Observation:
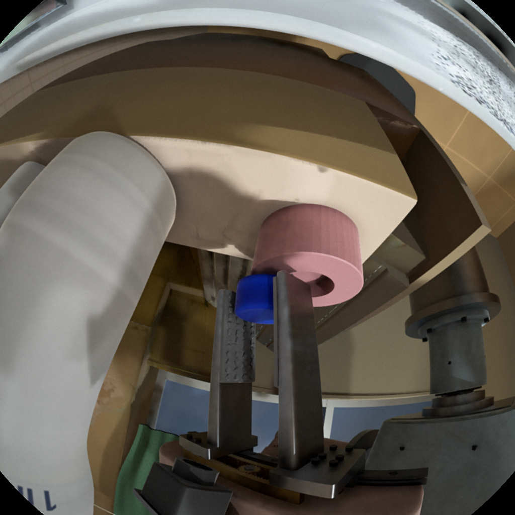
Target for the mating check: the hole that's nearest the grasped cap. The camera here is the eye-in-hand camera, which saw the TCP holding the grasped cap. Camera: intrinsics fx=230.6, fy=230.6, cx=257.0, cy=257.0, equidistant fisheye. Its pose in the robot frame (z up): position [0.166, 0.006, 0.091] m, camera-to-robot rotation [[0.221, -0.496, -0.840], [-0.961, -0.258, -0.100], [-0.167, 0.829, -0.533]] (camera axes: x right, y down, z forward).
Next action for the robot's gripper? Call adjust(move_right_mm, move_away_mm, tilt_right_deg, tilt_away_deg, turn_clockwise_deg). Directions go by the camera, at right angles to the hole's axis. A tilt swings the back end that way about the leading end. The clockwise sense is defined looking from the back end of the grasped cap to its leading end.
adjust(22.2, 3.5, -6, -1, 0)
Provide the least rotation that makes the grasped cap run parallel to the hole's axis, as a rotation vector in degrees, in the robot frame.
[-6, 0, 0]
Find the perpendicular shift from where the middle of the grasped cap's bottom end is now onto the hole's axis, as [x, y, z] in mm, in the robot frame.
[2.9, -22.2, 0.0]
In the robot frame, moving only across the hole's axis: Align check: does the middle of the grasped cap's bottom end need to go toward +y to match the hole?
No
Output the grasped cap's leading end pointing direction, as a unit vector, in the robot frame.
[0.00, 0.10, -1.00]
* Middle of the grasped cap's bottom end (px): (266, 287)
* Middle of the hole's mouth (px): (306, 285)
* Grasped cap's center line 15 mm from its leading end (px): (264, 313)
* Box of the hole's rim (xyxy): [278, 271, 334, 297]
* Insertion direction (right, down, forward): [0.17, -0.83, 0.53]
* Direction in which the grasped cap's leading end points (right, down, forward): [0.07, -0.85, 0.52]
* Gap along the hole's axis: 5.5 mm
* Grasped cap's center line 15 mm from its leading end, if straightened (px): (261, 312)
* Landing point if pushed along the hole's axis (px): (267, 278)
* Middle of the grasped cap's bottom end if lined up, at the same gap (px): (305, 294)
